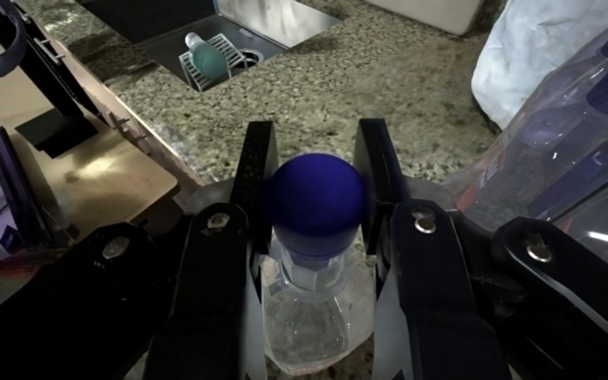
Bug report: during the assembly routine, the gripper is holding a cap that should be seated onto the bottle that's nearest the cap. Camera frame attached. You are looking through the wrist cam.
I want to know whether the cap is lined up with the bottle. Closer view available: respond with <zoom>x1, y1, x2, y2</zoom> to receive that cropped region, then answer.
<zoom>250, 150, 410, 310</zoom>
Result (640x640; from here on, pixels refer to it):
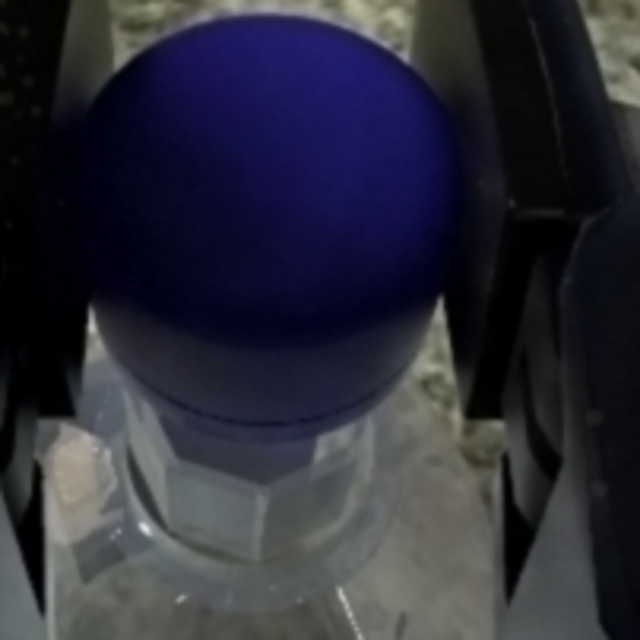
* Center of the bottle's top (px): (253, 374)
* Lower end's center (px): (261, 282)
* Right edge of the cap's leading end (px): (432, 296)
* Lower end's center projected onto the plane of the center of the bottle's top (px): (256, 337)
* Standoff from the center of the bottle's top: 10.4 mm
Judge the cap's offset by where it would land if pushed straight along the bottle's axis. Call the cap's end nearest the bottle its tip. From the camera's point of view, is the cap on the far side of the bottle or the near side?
The far side
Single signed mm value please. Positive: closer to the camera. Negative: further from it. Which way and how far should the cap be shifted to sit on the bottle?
3.8
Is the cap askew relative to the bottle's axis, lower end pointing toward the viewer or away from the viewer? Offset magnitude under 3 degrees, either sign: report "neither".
neither
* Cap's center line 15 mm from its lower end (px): (267, 185)
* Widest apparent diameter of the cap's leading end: 341 px
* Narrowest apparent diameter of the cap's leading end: 296 px
